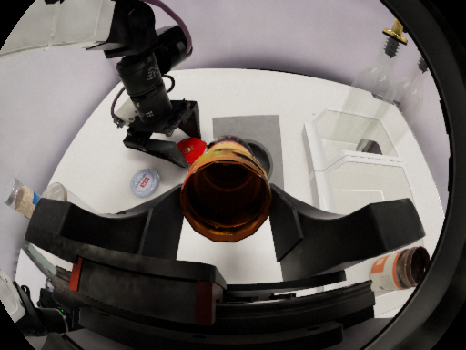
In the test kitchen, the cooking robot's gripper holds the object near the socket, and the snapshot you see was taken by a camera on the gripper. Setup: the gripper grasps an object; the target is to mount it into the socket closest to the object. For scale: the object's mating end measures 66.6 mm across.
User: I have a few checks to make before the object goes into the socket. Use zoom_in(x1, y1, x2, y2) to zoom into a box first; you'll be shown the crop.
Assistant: zoom_in(150, 70, 310, 230)
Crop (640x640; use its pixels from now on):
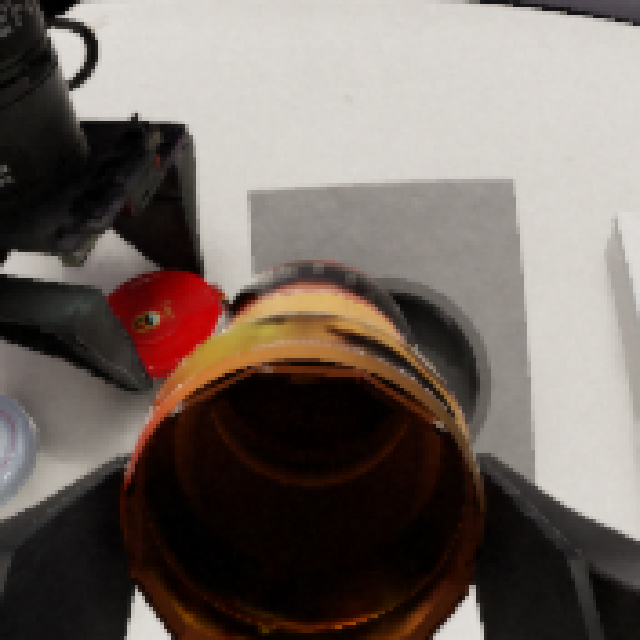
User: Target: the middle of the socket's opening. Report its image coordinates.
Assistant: [387, 383]
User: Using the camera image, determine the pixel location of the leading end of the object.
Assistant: [313, 354]
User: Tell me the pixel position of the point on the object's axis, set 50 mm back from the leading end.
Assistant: [310, 395]
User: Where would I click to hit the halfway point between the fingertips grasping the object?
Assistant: [304, 442]
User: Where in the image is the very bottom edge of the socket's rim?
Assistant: [386, 477]
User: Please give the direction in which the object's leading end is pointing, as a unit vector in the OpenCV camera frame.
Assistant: [-0.01, -0.31, 0.95]
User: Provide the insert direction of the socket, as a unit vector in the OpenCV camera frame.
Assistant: [0.00, -0.05, 1.00]
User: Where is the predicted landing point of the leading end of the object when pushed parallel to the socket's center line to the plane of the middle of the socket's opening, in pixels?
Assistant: [314, 356]
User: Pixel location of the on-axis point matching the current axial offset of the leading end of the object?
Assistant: [391, 383]
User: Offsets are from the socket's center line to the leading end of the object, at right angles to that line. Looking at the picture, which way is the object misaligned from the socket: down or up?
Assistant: Up
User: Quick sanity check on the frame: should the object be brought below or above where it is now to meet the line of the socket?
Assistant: Below
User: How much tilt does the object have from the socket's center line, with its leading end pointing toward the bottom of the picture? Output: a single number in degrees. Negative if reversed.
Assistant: -15
